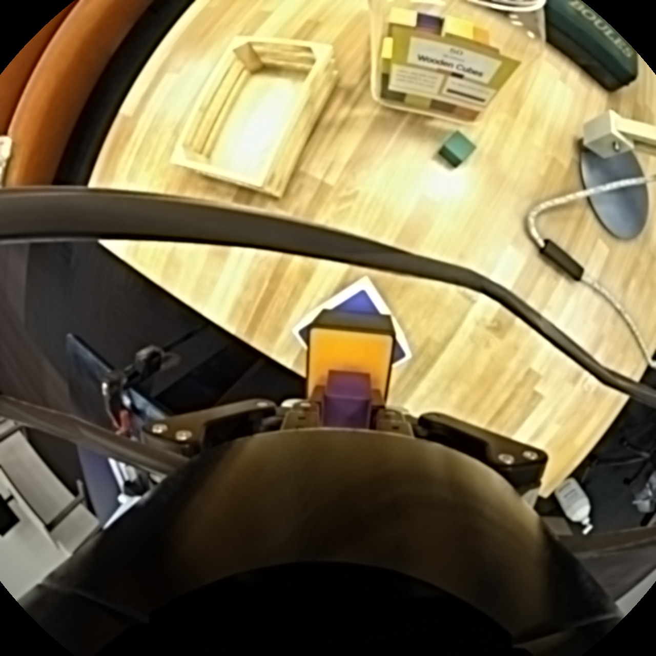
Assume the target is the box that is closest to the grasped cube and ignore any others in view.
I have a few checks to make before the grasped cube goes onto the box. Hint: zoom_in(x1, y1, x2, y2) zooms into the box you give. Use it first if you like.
zoom_in(240, 240, 450, 450)
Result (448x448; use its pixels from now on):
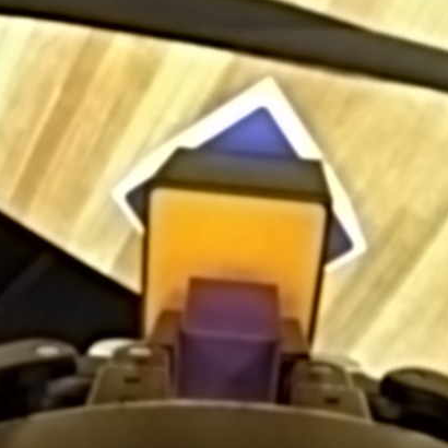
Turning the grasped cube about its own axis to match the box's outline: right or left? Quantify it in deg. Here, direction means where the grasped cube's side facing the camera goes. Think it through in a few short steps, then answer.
Across its leading end, its midline runs from [185, 310] to [272, 318]
Matched to the box, that would run from [185, 311] to [273, 317]
So it's rolled about 2° right
=> left, 2 degrees
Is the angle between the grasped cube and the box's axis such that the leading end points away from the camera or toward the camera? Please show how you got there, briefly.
If it were straight, the grasped cube would be seen about 27° from end-on
It's seen about 37° from end-on
Its tail end leans 37 - 27 = 10° away from the camera, so its leading end points toward the camera
=> toward
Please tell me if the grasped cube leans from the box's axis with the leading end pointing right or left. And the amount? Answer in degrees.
left, 5 degrees
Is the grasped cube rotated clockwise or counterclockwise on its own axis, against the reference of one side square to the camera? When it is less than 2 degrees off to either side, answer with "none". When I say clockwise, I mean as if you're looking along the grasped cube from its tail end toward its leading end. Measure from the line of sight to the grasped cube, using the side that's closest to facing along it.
clockwise
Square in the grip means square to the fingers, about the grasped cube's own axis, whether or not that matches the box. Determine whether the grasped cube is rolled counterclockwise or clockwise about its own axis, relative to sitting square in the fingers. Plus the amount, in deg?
clockwise, 2 degrees
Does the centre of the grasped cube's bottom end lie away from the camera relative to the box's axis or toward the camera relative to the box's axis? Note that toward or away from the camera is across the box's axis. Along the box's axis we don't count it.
away
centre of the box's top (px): [231, 277]
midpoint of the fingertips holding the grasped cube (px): [227, 354]
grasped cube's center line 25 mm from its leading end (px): [227, 372]
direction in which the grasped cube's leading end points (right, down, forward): [0.08, -0.42, 0.91]
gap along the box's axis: 5.9 mm
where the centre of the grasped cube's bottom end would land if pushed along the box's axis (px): [231, 305]
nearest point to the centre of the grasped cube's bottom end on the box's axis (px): [229, 286]
